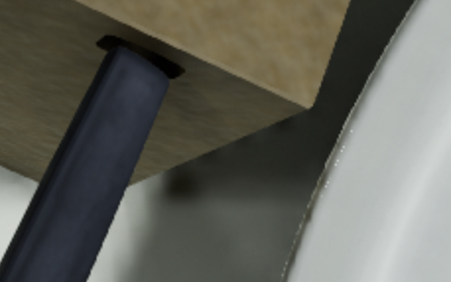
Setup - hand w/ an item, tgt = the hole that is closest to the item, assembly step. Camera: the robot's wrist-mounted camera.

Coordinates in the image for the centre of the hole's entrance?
[141, 56]

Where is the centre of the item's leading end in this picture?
[143, 59]

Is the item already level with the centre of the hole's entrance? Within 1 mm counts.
Yes

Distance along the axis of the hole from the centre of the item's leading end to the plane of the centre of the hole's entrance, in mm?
1 mm

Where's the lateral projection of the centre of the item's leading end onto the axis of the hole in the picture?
[139, 60]

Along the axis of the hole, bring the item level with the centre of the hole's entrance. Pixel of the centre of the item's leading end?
[144, 55]

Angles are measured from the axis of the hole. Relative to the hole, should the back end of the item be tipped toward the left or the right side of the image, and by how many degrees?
Toward the right side, 4 degrees

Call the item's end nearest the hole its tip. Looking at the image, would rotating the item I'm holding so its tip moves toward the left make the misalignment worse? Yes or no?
No

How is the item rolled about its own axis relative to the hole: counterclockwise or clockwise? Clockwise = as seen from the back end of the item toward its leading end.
Clockwise

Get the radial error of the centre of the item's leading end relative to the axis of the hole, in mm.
1 mm
